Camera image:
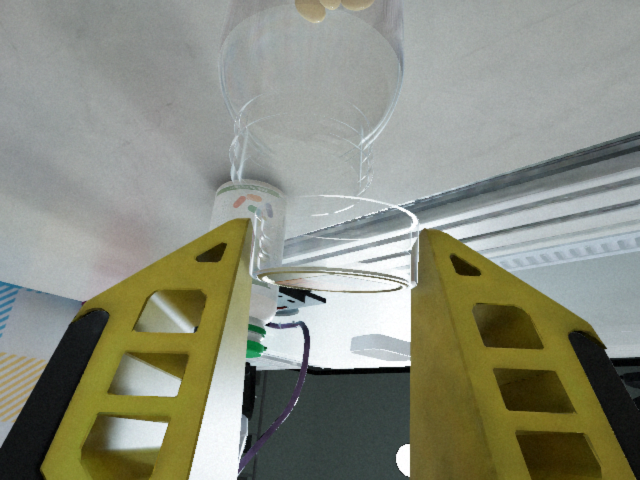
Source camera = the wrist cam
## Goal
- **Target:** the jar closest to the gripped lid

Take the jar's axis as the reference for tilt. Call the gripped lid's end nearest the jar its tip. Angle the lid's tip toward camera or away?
away

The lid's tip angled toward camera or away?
toward

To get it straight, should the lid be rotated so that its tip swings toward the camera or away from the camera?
Away from the camera

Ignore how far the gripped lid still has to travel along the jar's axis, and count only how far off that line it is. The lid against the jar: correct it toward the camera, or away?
toward the camera

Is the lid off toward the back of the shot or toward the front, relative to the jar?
Toward the back

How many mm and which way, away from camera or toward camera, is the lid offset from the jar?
2.1 mm away from the camera.

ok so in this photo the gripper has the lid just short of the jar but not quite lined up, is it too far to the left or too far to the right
too far to the right

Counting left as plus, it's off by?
-9.5 mm
